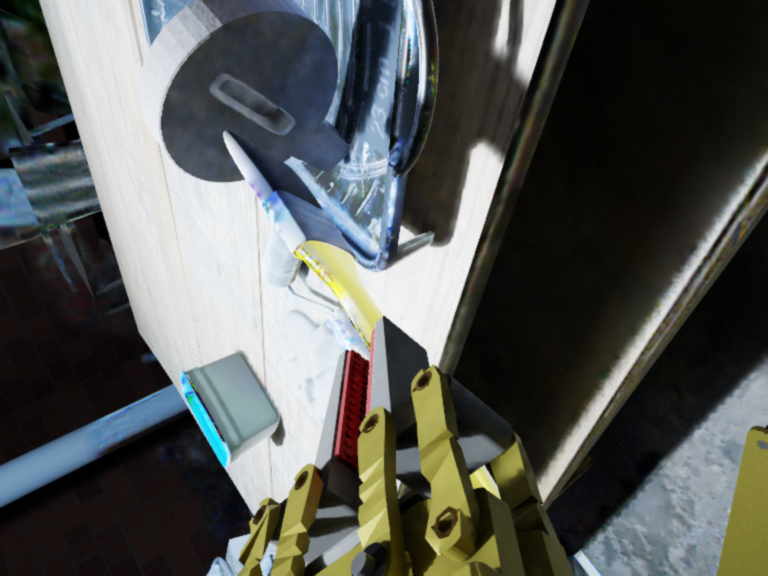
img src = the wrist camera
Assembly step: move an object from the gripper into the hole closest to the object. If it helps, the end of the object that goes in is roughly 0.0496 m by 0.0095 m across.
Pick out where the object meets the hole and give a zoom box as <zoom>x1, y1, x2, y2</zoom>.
<zoom>180, 30, 510, 360</zoom>
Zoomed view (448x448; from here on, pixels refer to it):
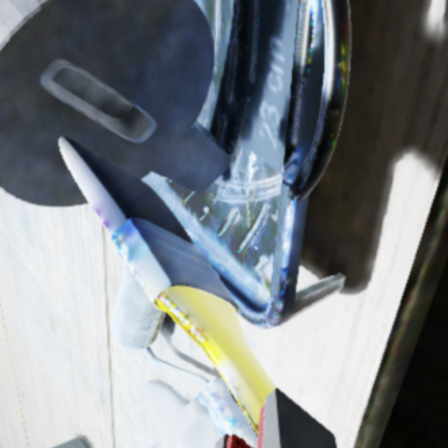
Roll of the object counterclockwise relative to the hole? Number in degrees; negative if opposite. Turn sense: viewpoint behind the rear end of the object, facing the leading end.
-2
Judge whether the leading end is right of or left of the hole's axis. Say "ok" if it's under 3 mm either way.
left
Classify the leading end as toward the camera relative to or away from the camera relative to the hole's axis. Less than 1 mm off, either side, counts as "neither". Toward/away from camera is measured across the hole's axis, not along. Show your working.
Leading end at (105, 164), hole at (103, 105)
Gap along the axis ≈ 14.8 mm
Pushed straight in, it lands at (84, 137)
Its miss has a component of 13.5 px away from the camera
Scale that way ≈ 2.01 px/mm
Offset = 13.5 / 2.01 = 6.7 mm
=> away
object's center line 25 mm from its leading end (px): (138, 214)
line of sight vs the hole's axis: 48°
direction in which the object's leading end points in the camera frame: [-0.53, -0.77, 0.35]
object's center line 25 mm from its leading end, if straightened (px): (142, 211)
